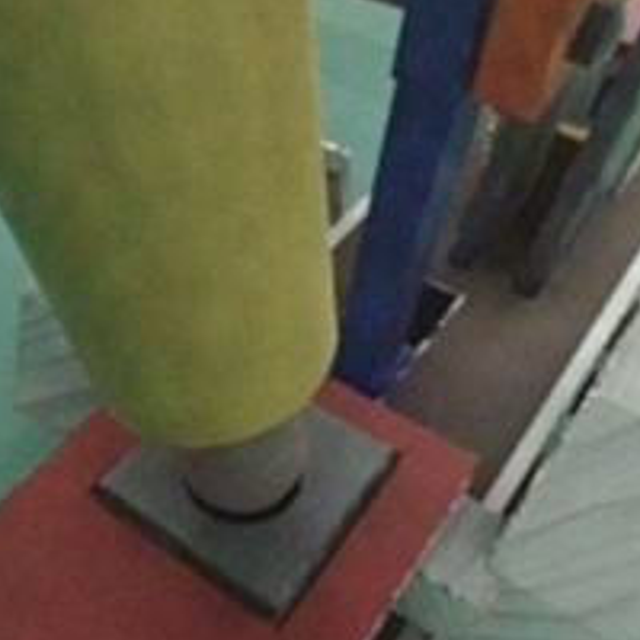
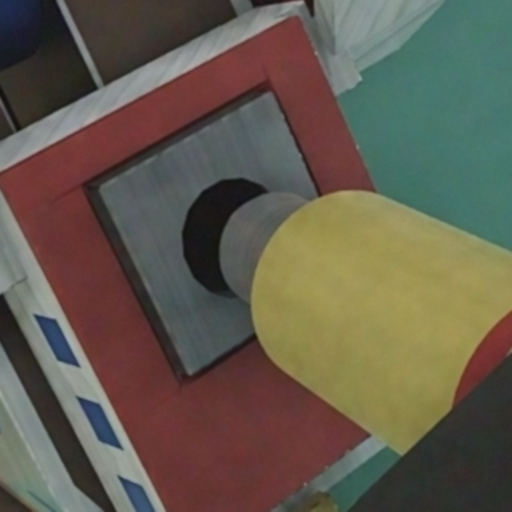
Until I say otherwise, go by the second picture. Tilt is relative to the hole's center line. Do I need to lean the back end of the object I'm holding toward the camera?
No.

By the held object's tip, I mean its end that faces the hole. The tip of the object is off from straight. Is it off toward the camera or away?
away

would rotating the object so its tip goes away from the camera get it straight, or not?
no

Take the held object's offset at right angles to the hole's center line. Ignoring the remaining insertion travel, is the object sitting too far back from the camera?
Yes.

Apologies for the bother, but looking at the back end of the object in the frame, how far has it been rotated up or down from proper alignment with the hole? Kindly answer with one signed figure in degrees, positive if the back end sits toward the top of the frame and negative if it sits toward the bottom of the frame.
-11°

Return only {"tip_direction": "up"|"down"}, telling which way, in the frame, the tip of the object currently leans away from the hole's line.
{"tip_direction": "up"}

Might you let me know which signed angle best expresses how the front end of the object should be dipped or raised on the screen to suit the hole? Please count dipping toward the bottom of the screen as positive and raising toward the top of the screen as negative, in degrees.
+11°
